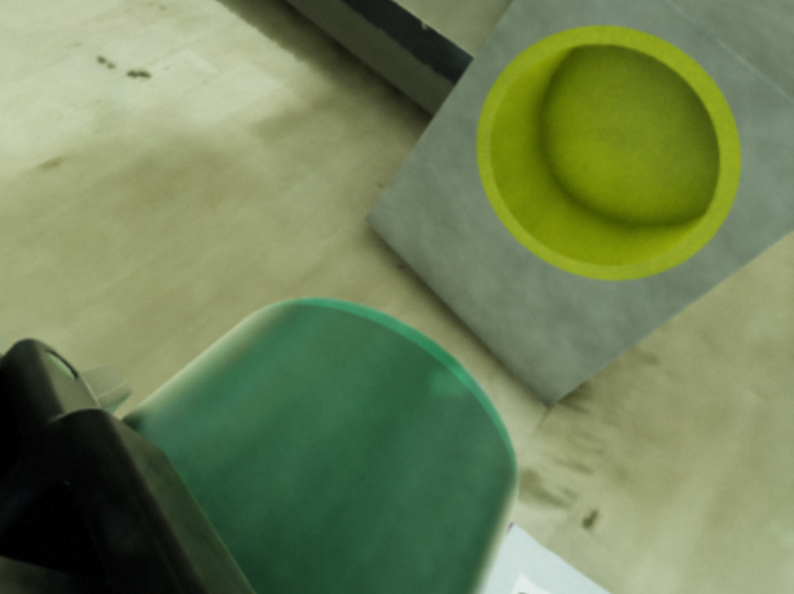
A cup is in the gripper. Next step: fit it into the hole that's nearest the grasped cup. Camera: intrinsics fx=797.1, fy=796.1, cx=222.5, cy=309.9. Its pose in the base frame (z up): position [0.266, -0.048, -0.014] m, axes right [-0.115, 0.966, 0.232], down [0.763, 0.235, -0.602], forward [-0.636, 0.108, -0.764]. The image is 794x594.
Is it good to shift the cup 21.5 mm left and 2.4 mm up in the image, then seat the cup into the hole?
No. Tilt the cup's back end 12.0 deg left and 2.6 deg up in the image, pivoting on its leading end. Then make that move, and slide it straight in.

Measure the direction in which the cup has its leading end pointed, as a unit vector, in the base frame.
[-0.87, 0.49, -0.03]

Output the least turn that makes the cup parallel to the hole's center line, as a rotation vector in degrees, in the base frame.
[1, 1, -12]
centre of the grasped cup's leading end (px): [362, 426]
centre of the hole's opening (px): [593, 160]
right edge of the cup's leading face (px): [517, 495]
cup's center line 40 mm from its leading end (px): [255, 573]
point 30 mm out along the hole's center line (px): [544, 192]

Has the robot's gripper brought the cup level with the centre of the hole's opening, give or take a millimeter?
no
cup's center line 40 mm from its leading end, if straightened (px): [218, 540]
